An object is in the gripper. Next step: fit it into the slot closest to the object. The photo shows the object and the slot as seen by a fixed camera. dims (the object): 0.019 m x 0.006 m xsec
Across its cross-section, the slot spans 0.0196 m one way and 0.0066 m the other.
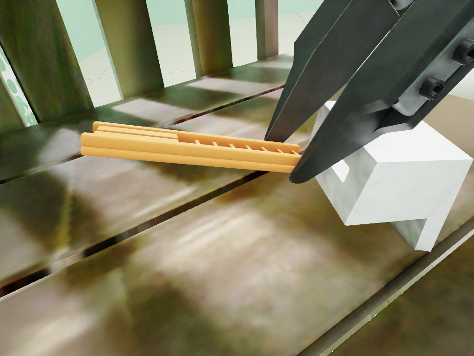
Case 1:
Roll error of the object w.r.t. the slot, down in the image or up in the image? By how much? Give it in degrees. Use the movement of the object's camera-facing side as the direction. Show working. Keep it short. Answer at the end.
Across its leading end, its midline runs from [305, 166] to [309, 150]
Matched to the slot, that would run from [303, 165] to [310, 152]
So it's rolled about 19° up in the image
Final answer: up, 19°
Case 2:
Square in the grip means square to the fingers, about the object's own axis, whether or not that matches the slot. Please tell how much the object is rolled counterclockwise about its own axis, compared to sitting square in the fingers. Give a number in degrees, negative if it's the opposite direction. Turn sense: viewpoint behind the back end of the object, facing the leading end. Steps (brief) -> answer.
Across its leading end, its midline runs from [305, 166] to [309, 150]
Square in the fingers, that would run from [304, 165] to [310, 152]
So it's rolled about 17° counterclockwise
Final answer: +17
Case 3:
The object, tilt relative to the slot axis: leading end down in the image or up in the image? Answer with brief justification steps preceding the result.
Leading end at [307, 158]
50 mm back along its center line: [164, 144]
If it were straight, that would be at [164, 163]
The difference has a component of 18.4 px up in the image
At about 3.17 px/mm, that's 18.4 / 3.17 = 5.8 mm
Its back end leans asin(5.8 / 50) = 7° that way, so its leading end points down in the image
Final answer: down
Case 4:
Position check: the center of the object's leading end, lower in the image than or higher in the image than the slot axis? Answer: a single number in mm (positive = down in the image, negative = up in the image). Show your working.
Leading end at [307, 158], slot at [333, 159]
Gap along the axis ≈ 10.7 mm
Pushed straight in, it lands at [333, 158]
Its miss has a component of 0.9 px up in the image
Scale that way ≈ 2.72 px/mm
Offset = 0.9 / 2.72 = 0.3 mm
Final answer: -0.3
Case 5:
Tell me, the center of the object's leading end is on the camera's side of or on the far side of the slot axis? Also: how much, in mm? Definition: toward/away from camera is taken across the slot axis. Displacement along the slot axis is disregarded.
far side, 0.2 mm
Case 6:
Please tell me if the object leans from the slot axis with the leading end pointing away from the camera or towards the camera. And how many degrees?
away, 2°
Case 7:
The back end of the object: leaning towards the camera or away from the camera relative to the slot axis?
towards
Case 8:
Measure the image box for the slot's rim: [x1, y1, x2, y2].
[320, 136, 350, 183]
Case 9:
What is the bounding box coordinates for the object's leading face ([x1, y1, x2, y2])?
[294, 144, 322, 176]
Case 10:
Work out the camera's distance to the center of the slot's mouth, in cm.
11.6 cm
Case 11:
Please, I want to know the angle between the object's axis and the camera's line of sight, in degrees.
61°
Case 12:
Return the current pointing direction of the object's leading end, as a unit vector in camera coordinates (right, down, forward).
[0.96, 0.07, 0.28]
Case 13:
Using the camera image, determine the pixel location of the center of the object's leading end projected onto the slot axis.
[307, 159]
